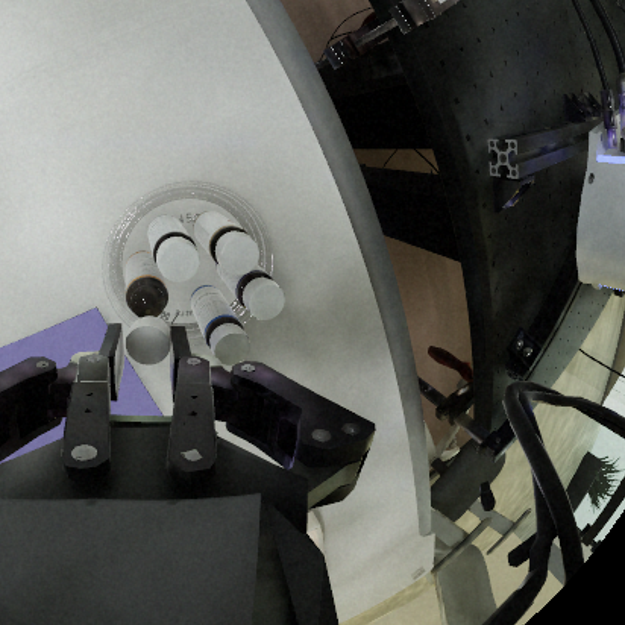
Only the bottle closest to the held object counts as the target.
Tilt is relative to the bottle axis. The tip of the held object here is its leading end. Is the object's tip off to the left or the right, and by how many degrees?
The right, 9°
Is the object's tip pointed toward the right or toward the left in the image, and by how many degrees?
Toward the right, 9°
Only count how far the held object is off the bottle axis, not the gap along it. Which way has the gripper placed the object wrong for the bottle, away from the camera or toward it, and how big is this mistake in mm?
Away from the camera, 10.3 mm.
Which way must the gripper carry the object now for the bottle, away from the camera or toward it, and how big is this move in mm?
Toward the camera, 10.3 mm.
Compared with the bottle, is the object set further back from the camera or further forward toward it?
Further back
